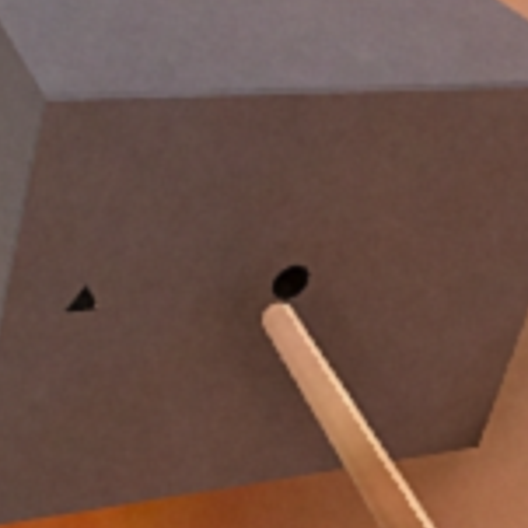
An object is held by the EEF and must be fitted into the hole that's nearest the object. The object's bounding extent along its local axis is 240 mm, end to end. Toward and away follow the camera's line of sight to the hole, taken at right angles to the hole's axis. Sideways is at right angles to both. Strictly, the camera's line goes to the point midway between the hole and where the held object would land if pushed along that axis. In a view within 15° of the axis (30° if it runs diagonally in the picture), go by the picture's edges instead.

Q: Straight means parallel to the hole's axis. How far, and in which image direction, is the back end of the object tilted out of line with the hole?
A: 2.5° to the left
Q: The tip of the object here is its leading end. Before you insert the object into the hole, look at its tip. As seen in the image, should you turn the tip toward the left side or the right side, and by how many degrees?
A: The left side, 2.5 degrees
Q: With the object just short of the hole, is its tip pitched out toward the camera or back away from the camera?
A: Back away from the camera
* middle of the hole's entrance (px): (291, 282)
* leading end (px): (277, 318)
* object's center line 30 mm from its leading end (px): (399, 516)
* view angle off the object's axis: 40.5°
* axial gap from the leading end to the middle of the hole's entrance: 4.4 mm
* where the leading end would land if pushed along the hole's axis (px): (259, 292)
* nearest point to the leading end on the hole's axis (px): (310, 307)
